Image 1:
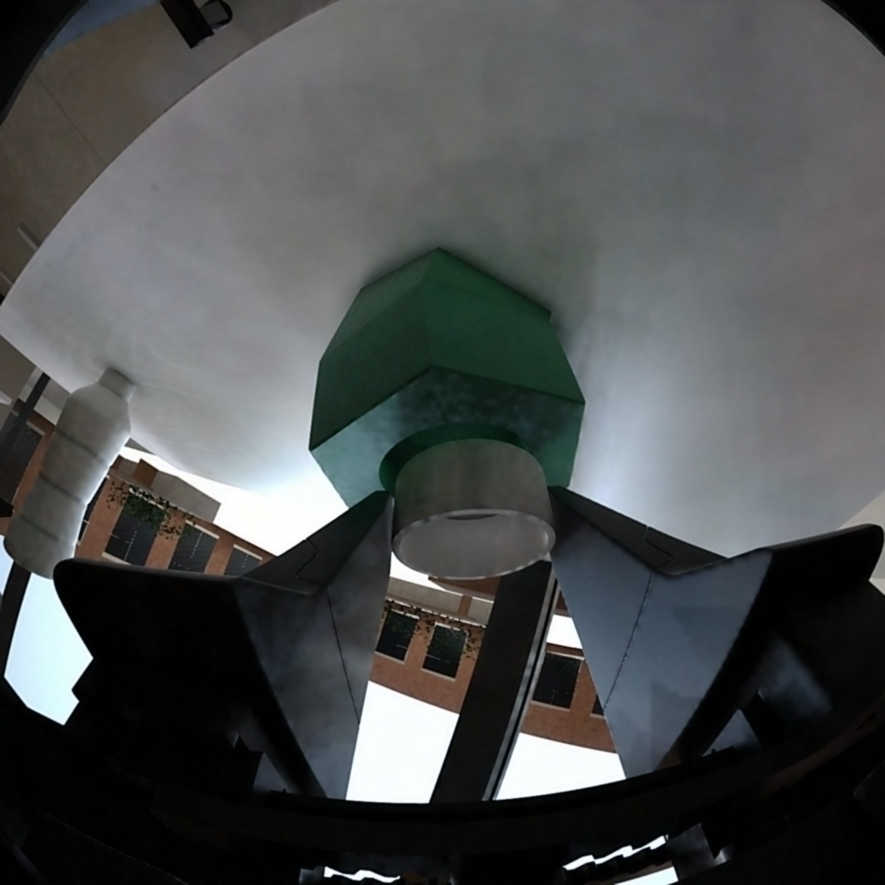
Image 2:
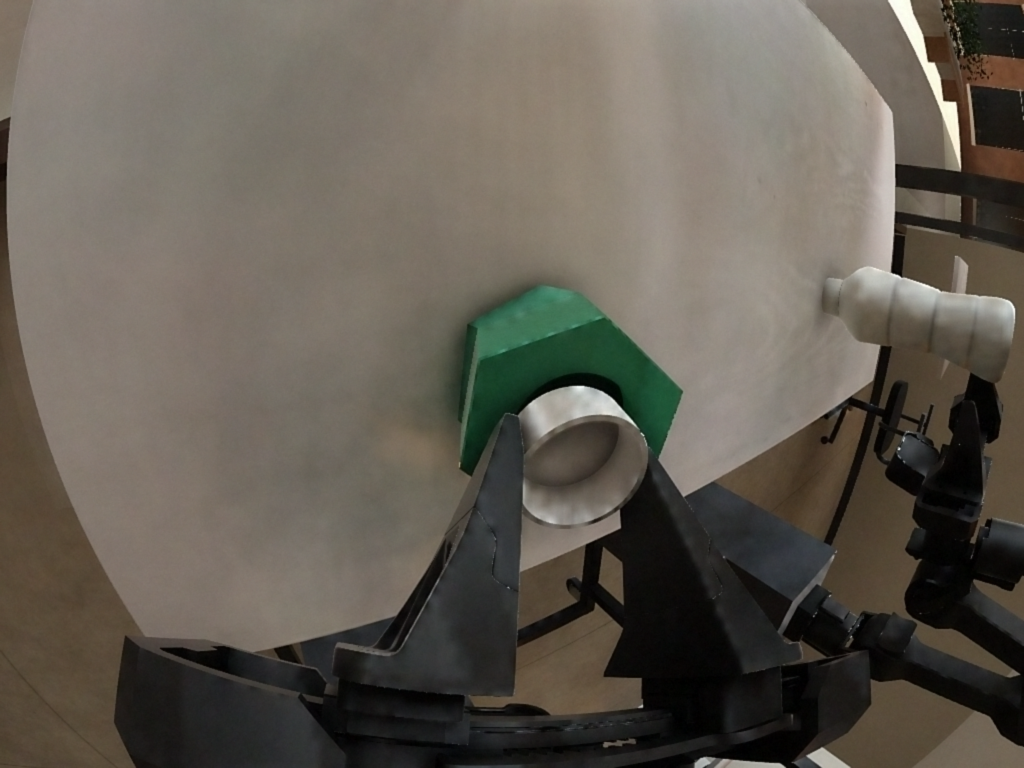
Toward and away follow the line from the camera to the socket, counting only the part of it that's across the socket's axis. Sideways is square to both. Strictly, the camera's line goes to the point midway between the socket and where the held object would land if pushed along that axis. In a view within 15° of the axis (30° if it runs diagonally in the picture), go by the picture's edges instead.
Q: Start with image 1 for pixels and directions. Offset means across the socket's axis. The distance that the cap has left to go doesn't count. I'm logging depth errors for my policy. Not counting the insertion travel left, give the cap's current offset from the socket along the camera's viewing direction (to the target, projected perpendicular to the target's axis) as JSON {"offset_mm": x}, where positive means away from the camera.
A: {"offset_mm": -0.7}

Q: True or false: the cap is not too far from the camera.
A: True

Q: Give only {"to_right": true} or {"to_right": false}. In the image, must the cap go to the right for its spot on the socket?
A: {"to_right": false}

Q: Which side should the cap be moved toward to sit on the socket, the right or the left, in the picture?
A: left

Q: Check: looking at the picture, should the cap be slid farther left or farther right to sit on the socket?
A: Farther left

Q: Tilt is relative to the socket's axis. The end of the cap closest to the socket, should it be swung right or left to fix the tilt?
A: It should be swung left.

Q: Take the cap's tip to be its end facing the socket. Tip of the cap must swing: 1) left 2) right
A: 1

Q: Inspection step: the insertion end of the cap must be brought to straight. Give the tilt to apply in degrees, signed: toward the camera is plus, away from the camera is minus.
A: 2.0°

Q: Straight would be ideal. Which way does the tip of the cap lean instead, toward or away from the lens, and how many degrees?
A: Away from the lens, 2.0°
